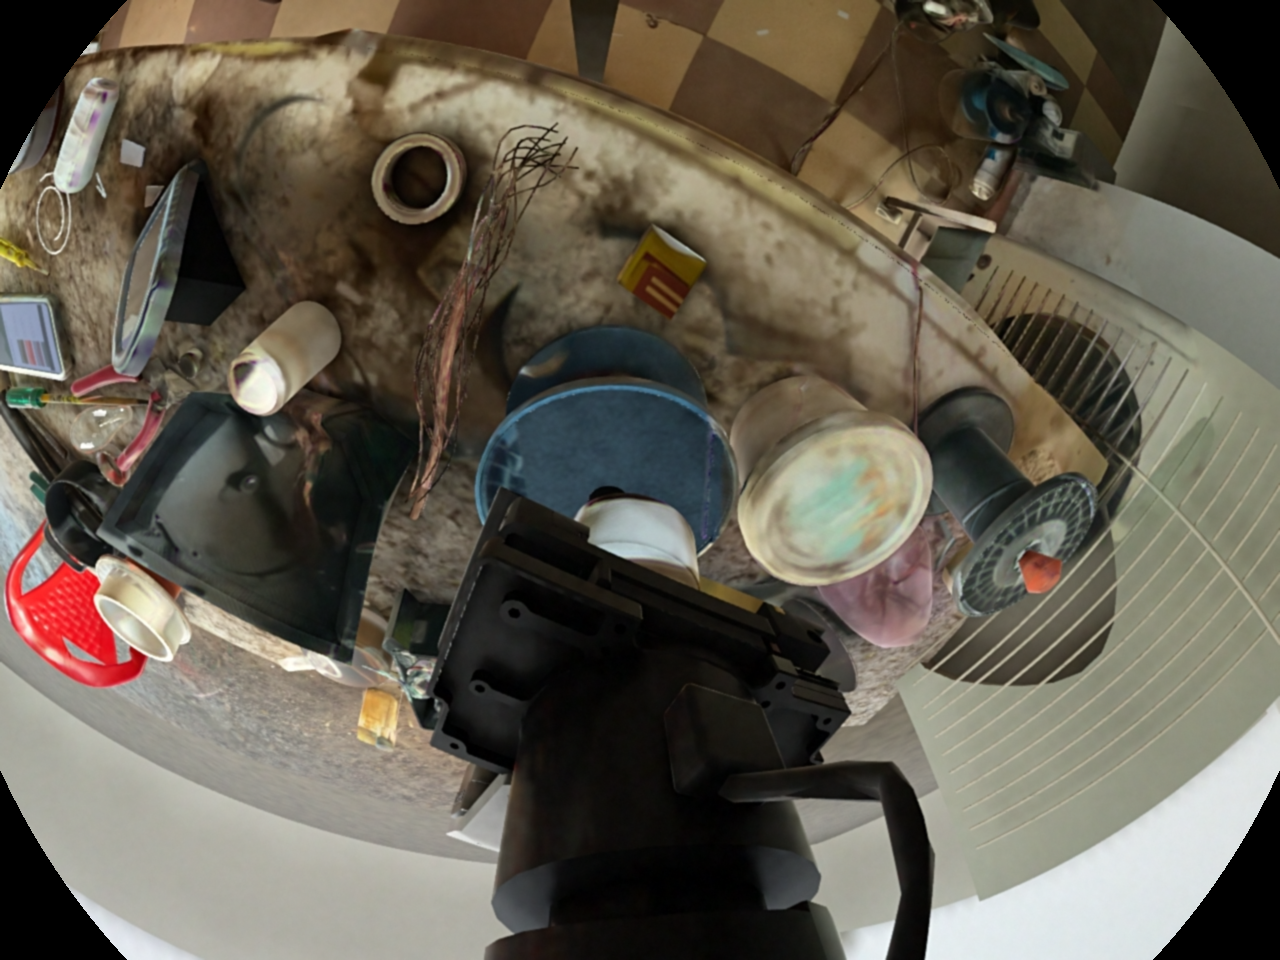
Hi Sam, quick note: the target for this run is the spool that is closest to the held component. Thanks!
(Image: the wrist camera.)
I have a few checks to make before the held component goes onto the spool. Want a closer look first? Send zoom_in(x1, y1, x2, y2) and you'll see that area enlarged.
zoom_in(370, 140, 930, 700)
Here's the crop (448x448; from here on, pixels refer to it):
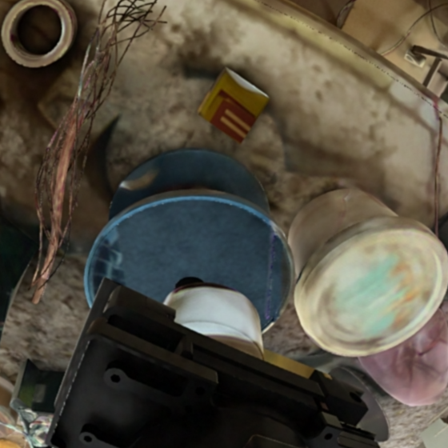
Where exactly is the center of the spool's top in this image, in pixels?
(191, 289)
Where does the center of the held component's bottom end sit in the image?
(209, 321)
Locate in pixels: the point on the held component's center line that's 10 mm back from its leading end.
(206, 334)
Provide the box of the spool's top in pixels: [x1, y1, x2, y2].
[89, 198, 290, 354]
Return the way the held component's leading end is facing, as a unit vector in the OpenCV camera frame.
[0.13, -0.59, 0.80]
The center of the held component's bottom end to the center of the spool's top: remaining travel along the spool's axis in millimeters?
38.2 mm
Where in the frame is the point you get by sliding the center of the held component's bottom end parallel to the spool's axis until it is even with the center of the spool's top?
(204, 275)
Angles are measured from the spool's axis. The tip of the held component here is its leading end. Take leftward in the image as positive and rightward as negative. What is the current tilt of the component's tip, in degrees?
-12.9°
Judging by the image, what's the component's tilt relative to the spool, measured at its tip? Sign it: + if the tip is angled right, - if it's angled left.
12.9°
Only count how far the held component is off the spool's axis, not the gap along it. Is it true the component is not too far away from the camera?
Yes
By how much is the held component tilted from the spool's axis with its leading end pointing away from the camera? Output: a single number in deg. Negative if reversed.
2.6
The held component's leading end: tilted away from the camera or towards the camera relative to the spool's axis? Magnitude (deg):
away, 2.6°
